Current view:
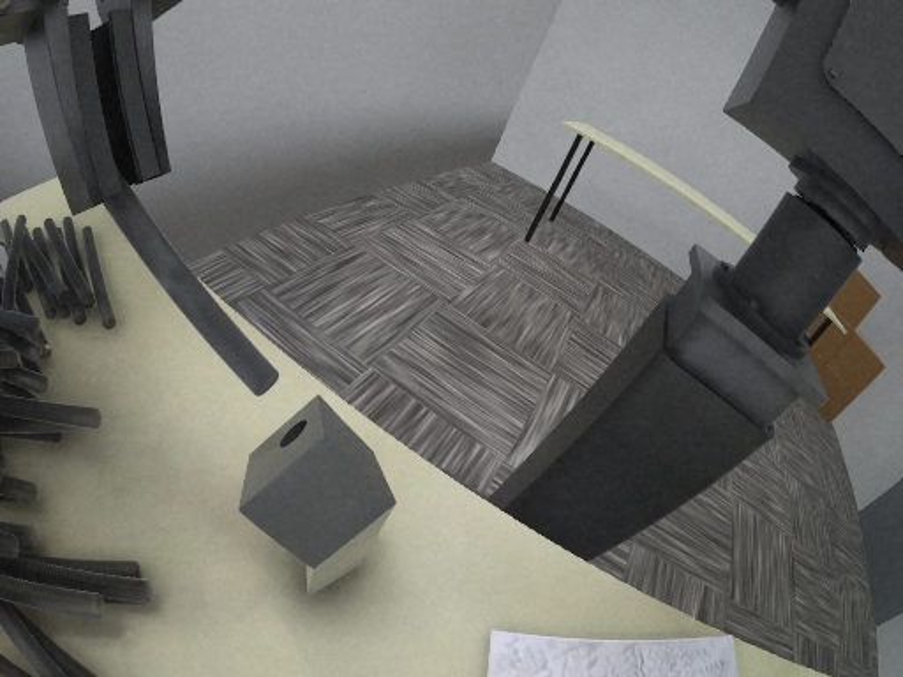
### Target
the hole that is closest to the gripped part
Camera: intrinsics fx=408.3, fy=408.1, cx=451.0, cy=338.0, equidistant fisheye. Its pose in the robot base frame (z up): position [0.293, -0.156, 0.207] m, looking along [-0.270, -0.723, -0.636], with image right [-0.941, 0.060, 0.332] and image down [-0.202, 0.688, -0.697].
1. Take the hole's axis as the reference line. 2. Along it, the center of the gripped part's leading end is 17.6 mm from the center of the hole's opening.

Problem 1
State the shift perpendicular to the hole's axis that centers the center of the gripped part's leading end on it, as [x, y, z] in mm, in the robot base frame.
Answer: [3.8, 2.1, -4.1]

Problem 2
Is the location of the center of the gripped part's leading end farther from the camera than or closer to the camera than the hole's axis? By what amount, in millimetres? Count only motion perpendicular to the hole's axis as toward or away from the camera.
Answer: Unclear from this view: probably between 6.0 mm closer and 4.0 mm farther. I'd look again from closer, or from another side.

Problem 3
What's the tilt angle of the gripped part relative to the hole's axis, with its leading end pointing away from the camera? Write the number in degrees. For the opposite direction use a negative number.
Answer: -3.5

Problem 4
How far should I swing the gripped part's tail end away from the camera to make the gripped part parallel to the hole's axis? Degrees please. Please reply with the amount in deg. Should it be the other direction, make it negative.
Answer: -3.5

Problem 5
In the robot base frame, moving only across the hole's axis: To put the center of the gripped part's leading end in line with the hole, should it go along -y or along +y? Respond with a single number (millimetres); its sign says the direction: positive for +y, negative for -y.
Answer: 2.1

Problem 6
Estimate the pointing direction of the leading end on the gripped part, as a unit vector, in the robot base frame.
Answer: [-0.80, 0.32, -0.51]

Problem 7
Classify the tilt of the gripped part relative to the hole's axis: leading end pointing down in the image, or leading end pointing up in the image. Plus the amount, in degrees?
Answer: up, 1.1°
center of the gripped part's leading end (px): [270, 387]
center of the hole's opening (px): [293, 433]
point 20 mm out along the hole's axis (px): [253, 391]
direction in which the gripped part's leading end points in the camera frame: [0.60, 0.74, 0.30]
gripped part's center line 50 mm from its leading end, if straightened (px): [173, 270]
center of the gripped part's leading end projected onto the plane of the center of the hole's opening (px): [305, 424]
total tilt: 3.7°
